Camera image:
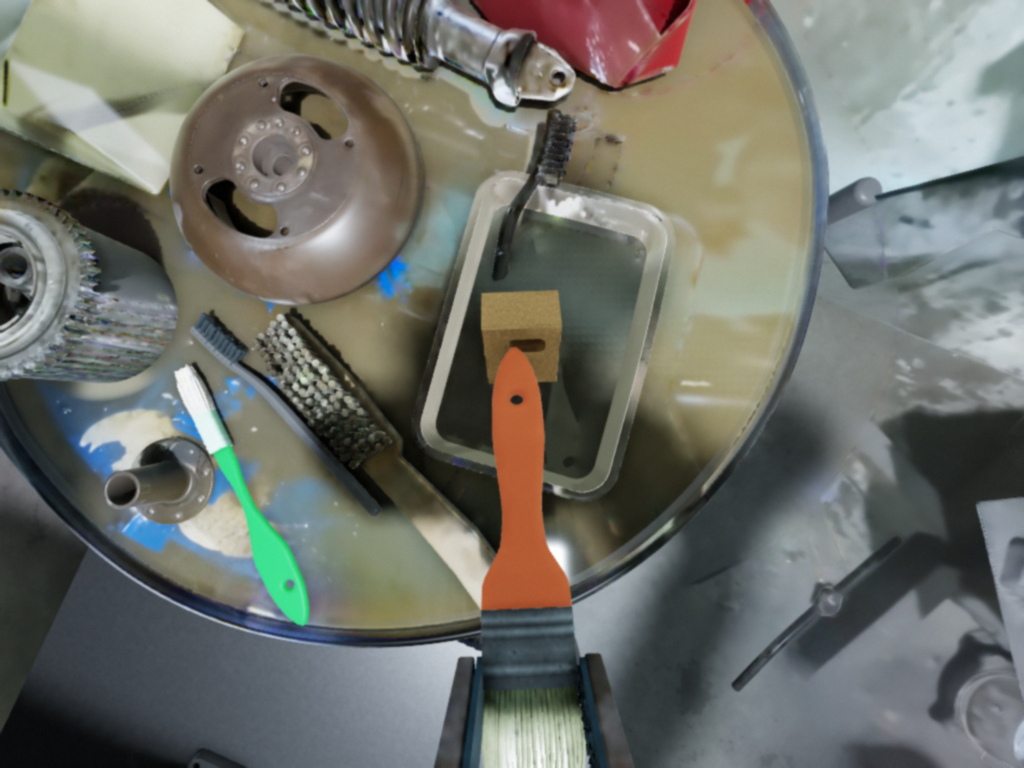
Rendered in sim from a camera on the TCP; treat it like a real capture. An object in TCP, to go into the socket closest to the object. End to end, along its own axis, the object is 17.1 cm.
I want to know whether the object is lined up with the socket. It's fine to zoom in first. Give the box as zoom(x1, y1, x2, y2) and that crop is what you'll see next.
zoom(410, 270, 580, 440)
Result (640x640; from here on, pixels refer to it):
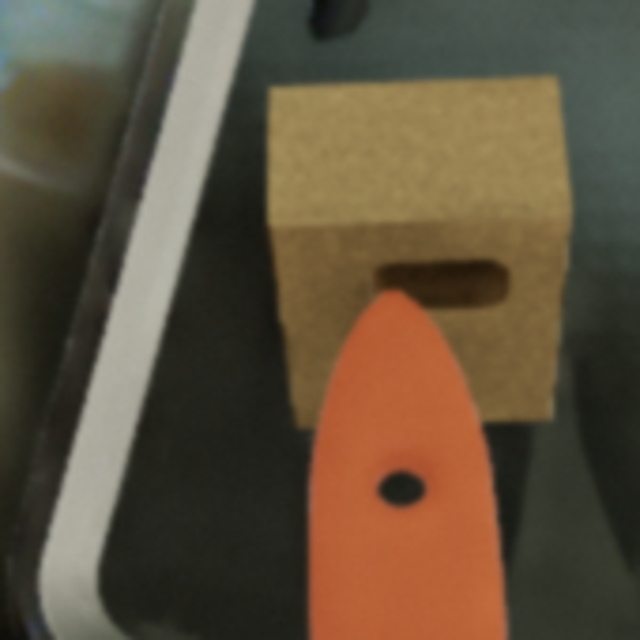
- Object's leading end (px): (392, 298)
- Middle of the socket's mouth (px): (439, 286)
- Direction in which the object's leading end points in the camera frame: [-0.04, -0.93, 0.37]
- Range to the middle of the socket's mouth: 21.3 cm
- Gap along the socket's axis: 1.4 mm
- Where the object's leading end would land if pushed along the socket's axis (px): (392, 289)
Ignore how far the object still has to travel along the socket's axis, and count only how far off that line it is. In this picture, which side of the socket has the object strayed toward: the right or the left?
It has strayed toward the left.
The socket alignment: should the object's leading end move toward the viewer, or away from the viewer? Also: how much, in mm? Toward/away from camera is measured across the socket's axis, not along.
Toward, 0.3 mm
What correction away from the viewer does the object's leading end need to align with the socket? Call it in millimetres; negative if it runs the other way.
-0.3
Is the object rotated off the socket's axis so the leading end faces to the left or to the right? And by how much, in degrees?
Left, 0.6 deg
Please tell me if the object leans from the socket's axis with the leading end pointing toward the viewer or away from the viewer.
Toward
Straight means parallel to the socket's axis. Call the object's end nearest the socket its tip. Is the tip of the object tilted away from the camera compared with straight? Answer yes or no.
no
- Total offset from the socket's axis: 6.1 mm
